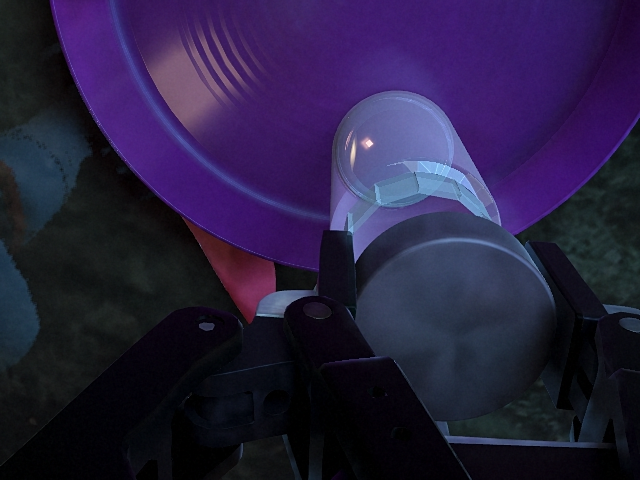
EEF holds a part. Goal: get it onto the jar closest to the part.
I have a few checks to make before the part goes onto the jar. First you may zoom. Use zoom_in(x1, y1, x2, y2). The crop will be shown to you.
zoom_in(290, 110, 620, 440)
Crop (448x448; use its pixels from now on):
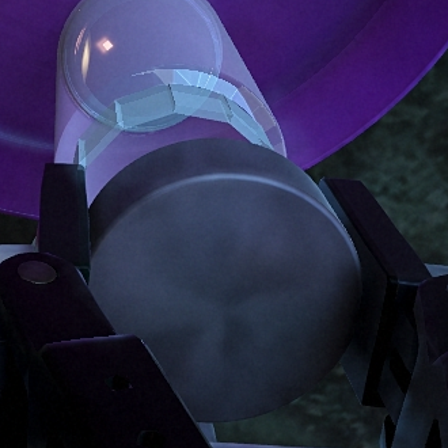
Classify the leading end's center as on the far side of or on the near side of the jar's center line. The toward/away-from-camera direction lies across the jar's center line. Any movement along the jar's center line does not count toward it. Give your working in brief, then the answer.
Leading end at (205, 260), jar at (177, 208)
Gap along the axis ≈ 8.5 mm
Pushed straight on, it lands at (198, 236)
Its miss has a component of 31.6 px to the far side
Scale that way ≈ 5.24 px/mm
Offset = 31.6 / 5.24 = 6.0 mm
=> Far side
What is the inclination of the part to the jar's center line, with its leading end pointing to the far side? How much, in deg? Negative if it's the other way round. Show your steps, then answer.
If it were straight, the part would be seen about 30° from end-on
It's seen about 29° from end-on
Its tail end leans 30 - 29 = 1° to the near side, so its leading end points to the far side
=> 1
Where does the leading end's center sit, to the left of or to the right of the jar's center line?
Right
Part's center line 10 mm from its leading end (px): (214, 290)
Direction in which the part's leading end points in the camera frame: [0.01, -0.38, 0.92]
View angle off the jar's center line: 26°
